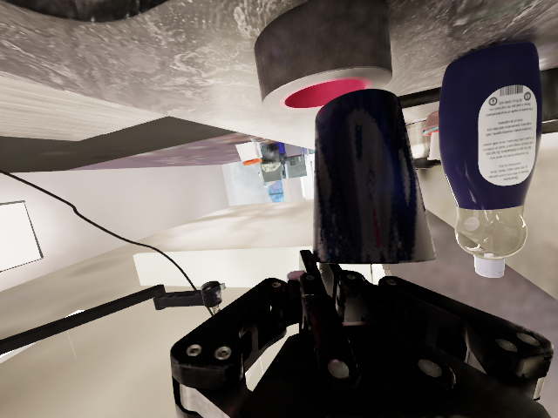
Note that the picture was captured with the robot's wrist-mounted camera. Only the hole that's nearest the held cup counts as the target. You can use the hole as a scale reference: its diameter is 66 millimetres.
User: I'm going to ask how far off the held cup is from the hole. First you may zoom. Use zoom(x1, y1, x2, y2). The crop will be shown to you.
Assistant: zoom(220, 0, 550, 330)
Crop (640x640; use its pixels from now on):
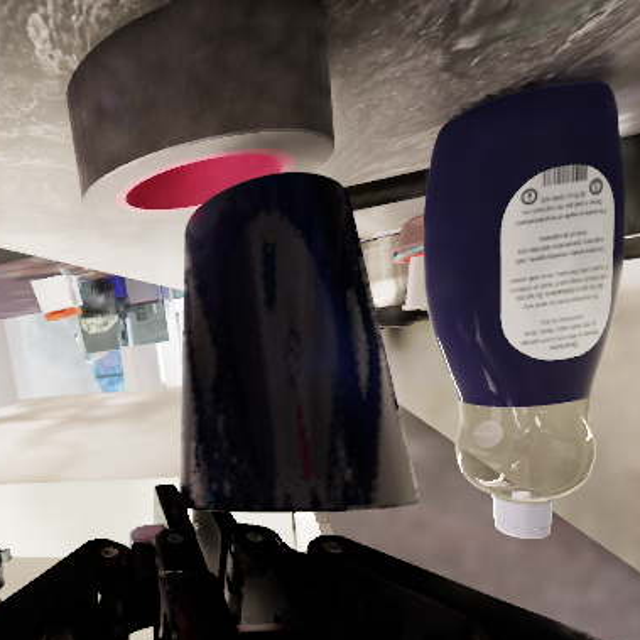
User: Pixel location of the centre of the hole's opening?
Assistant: (201, 186)
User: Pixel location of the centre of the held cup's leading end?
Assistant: (262, 220)
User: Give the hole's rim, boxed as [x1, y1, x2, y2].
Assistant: [126, 154, 283, 209]
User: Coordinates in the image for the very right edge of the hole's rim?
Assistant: (283, 166)
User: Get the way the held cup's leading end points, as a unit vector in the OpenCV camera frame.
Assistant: [-0.04, -0.99, 0.15]
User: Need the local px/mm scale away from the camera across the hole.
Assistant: 0.6
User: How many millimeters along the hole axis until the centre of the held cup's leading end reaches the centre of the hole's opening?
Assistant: 21.9 mm
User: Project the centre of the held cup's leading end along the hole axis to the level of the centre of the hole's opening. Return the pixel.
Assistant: (256, 160)
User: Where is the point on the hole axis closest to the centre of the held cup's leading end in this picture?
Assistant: (207, 239)
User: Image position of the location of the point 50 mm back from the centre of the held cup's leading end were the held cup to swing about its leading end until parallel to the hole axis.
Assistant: (274, 349)
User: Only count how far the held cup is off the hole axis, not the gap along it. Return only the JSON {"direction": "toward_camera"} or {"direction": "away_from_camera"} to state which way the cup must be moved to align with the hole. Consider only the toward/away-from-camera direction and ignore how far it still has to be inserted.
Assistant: {"direction": "away_from_camera"}
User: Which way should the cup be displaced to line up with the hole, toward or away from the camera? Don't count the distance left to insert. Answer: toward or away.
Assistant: away
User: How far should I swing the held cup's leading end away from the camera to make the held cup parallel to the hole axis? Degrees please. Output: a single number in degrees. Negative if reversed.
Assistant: -19.0
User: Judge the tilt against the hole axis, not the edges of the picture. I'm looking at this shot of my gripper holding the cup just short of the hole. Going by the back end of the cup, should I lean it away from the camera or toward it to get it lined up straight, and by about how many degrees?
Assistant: Away from the camera, 19.0°
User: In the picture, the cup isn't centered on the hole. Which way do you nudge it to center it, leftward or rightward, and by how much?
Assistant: Leftward, 22.2 mm
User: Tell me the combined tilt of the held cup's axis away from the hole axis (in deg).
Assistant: 19.0°
